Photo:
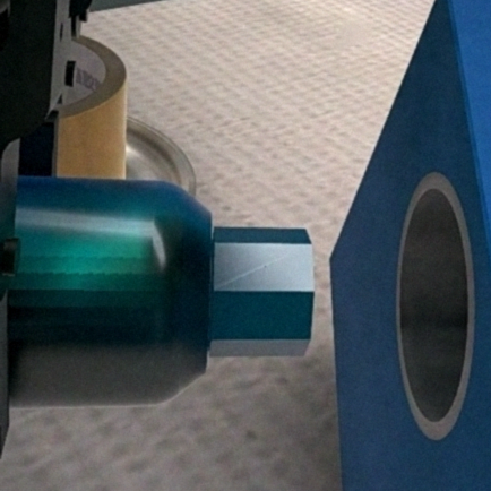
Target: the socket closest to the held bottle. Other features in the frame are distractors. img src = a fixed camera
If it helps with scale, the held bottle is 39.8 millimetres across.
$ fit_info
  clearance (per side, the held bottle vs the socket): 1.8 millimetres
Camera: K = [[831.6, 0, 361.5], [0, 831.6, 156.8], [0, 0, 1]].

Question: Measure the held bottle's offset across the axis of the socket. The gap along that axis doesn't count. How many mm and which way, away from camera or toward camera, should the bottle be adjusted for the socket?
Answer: 1.7 mm toward the camera.
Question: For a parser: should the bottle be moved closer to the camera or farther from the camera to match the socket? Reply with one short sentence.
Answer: It should be moved closer to the camera.
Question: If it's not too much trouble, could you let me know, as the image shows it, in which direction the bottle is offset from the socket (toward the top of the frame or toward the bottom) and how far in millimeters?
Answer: Toward the top of the frame, 1.7 mm
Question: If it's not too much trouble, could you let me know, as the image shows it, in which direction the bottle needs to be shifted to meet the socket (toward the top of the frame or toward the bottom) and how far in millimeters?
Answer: Toward the bottom of the frame, 1.7 mm
